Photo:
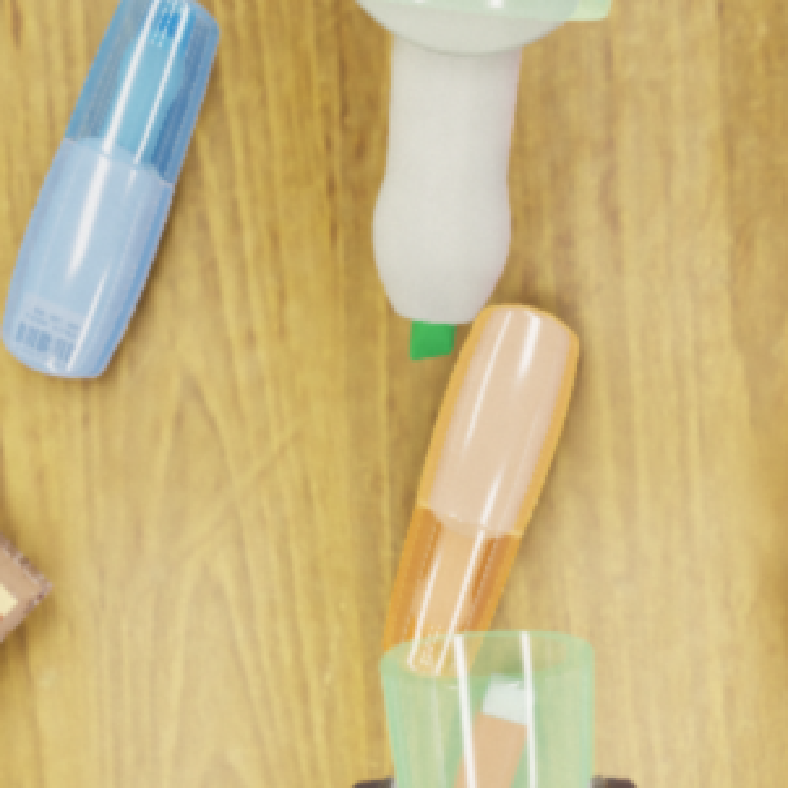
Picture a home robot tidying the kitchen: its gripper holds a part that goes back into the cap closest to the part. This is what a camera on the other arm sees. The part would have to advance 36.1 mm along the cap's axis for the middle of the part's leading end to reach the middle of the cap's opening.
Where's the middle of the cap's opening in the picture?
(486, 655)
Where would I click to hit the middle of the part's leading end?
(429, 361)
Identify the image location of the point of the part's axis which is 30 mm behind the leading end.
(458, 40)
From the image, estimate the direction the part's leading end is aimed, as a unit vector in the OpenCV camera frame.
[-0.11, 0.83, 0.55]
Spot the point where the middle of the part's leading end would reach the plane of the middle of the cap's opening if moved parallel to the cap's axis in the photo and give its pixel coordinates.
(454, 687)
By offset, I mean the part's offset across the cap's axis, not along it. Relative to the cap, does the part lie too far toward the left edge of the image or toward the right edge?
It lies too far toward the left edge.
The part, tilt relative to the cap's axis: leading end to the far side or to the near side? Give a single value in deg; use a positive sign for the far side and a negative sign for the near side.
13.3
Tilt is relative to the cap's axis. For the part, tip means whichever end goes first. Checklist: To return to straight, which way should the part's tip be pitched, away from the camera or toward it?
The tip should be pitched 13.3° toward the camera.
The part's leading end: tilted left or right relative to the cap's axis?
left
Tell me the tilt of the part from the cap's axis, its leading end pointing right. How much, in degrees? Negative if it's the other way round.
-9.0
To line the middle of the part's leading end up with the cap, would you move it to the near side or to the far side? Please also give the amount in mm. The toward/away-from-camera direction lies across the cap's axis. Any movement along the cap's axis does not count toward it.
far side, 8.0 mm
